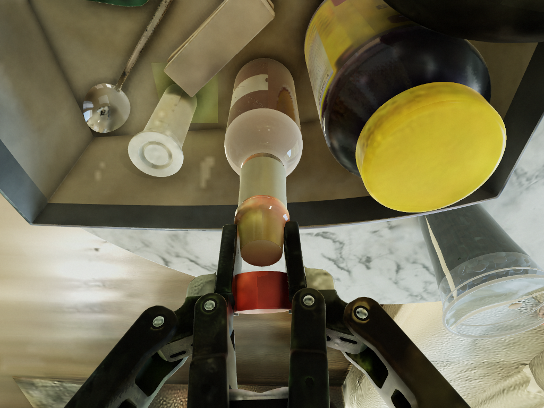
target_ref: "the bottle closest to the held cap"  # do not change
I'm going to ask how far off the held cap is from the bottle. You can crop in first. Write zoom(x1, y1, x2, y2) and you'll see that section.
zoom(190, 200, 320, 330)
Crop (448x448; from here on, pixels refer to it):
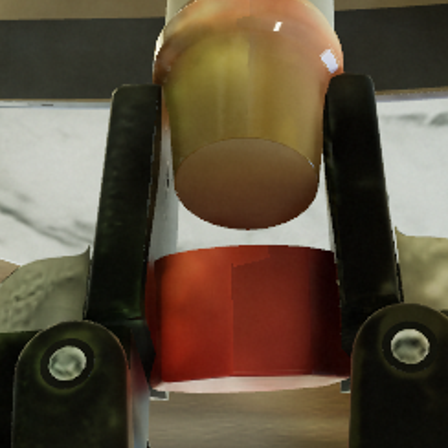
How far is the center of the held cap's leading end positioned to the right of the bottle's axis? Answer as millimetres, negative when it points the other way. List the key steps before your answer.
Leading end at [246, 262], bottle at [246, 185]
Gap along the axis ≈ 6.6 mm
Pushed straight on, it lands at [247, 219]
Its miss has a component of 1.2 px right
Scale that way ≈ 7.89 px/mm
Offset = 1.2 / 7.89 = 0.2 mm
Final answer: 0.2
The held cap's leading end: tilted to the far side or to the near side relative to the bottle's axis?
Near side
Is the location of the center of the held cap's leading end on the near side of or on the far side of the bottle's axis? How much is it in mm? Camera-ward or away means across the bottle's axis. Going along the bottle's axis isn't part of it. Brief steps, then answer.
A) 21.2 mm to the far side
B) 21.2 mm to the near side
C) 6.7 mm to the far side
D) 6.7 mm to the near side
Leading end at [246, 262], bottle at [246, 185]
Gap along the axis ≈ 6.6 mm
Pushed straight on, it lands at [247, 219]
Its miss has a component of 33.8 px to the far side
Scale that way ≈ 5.02 px/mm
Offset = 33.8 / 5.02 = 6.7 mm
Final answer: C
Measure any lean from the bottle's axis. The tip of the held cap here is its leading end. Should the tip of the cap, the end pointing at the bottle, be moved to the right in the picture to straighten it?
Yes
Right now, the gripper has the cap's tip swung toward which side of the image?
Left
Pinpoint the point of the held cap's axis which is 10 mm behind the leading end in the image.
[248, 344]
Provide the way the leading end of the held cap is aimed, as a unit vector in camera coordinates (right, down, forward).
[-0.04, -0.93, 0.37]
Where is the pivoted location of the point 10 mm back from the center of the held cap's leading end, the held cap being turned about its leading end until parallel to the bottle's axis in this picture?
[244, 331]
